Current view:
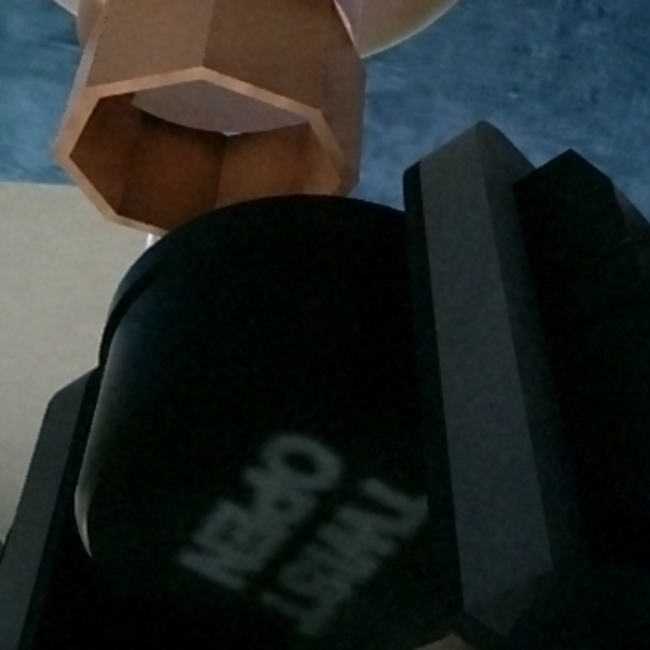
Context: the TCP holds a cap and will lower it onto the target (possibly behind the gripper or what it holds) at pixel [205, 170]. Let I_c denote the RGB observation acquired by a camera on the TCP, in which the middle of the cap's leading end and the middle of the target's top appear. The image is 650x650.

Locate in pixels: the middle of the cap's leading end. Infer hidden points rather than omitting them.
(312, 355)
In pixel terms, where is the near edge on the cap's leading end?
(342, 195)
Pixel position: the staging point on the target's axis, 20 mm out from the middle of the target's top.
(166, 377)
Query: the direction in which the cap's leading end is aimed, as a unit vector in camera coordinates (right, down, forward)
[0.00, -0.54, 0.84]
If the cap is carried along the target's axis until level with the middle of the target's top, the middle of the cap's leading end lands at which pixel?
(328, 183)
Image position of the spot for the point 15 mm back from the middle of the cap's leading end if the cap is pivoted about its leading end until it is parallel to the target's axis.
(294, 549)
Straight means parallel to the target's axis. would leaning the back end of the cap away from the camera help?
yes
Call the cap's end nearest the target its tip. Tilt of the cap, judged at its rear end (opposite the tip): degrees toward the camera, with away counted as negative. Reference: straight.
16°
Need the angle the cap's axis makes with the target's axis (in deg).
16°
